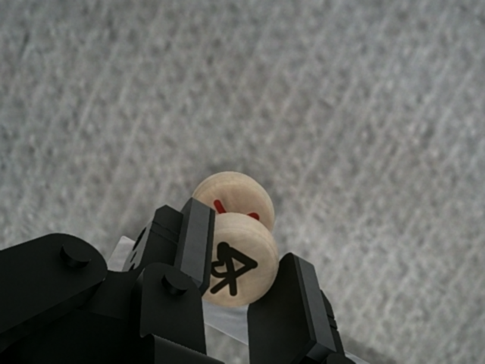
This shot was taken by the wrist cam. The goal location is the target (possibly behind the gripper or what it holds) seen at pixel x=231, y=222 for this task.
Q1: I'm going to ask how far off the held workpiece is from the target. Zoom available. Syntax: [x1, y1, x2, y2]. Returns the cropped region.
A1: [110, 120, 310, 320]
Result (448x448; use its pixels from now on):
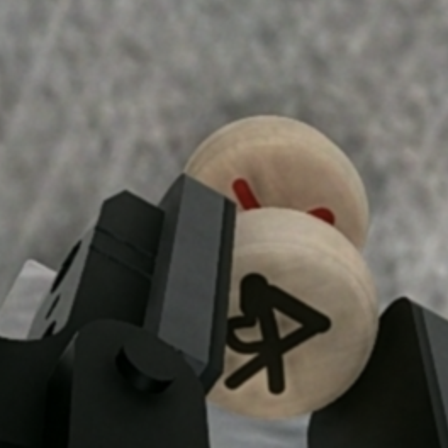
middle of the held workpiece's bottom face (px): [271, 289]
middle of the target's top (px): [272, 230]
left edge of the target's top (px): [179, 235]
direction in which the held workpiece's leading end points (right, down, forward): [-0.02, -0.40, 0.92]
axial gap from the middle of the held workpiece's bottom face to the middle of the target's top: 0.0068 m
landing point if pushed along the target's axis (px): [270, 271]
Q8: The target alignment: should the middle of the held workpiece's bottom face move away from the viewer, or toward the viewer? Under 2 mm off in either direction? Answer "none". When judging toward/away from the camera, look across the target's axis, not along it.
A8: toward
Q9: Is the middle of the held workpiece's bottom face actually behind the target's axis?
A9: yes
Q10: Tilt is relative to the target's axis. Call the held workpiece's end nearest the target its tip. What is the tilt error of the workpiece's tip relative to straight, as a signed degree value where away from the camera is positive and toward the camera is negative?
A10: -10.8°
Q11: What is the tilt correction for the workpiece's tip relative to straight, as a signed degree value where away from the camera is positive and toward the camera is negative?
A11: +10.8°
